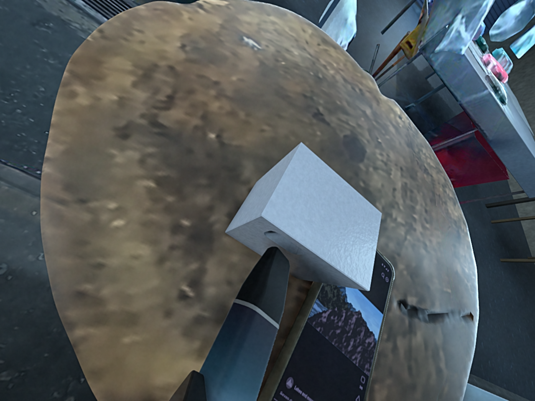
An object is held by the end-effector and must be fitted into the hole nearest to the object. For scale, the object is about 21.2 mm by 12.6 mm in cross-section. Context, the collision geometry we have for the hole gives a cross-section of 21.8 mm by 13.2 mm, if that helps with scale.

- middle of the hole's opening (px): (284, 243)
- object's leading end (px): (280, 254)
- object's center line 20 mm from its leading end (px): (264, 295)
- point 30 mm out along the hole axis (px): (256, 307)
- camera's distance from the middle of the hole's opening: 9.1 cm
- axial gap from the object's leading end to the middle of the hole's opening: 0.5 cm
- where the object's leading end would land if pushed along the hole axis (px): (284, 245)
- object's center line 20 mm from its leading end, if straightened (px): (262, 296)
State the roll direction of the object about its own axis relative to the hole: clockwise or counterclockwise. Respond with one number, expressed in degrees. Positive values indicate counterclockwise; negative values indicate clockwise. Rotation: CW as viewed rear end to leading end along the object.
-21
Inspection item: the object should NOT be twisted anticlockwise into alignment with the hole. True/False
False
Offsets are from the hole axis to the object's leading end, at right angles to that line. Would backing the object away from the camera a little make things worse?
Yes
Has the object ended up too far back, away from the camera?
Yes
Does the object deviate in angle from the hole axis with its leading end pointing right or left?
left
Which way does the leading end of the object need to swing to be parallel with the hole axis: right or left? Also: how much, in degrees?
2° right
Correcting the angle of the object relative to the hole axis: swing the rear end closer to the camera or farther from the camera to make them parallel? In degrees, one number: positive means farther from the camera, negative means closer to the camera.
+11
